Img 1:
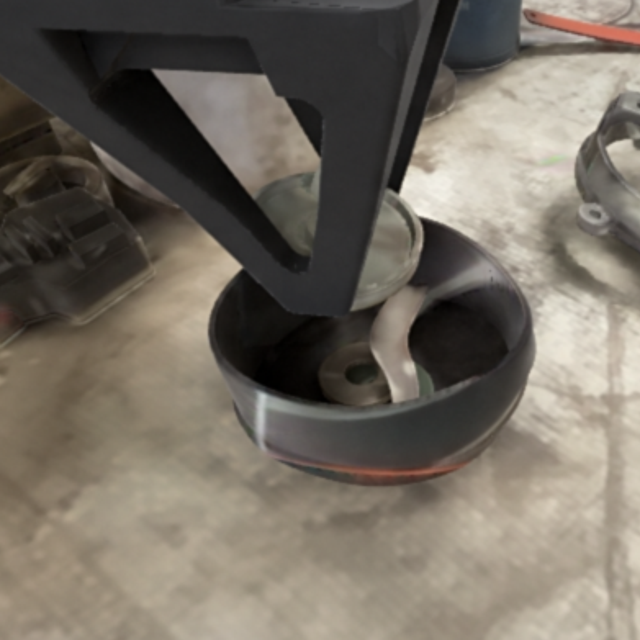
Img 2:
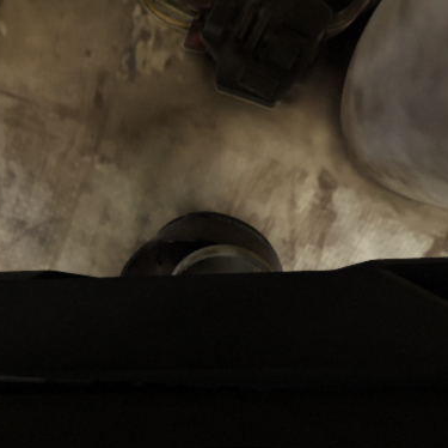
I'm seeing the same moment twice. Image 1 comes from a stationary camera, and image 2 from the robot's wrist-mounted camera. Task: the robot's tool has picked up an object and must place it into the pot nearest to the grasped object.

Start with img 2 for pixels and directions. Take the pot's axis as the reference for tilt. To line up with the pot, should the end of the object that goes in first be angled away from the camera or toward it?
away

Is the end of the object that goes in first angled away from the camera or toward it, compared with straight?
toward

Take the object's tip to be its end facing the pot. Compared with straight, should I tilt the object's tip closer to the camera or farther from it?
Farther from the camera.

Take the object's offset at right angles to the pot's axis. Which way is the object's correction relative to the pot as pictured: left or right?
Left

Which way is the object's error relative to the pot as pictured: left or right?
Right

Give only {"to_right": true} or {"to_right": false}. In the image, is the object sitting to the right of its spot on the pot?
{"to_right": true}

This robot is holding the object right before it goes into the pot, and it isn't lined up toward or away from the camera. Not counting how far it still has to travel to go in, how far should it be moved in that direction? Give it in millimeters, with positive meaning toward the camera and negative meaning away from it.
-15 mm

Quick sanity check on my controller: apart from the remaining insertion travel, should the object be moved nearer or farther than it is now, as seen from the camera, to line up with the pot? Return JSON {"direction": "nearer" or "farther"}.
{"direction": "farther"}

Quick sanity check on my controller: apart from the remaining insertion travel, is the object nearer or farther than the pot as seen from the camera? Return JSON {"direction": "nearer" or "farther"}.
{"direction": "nearer"}
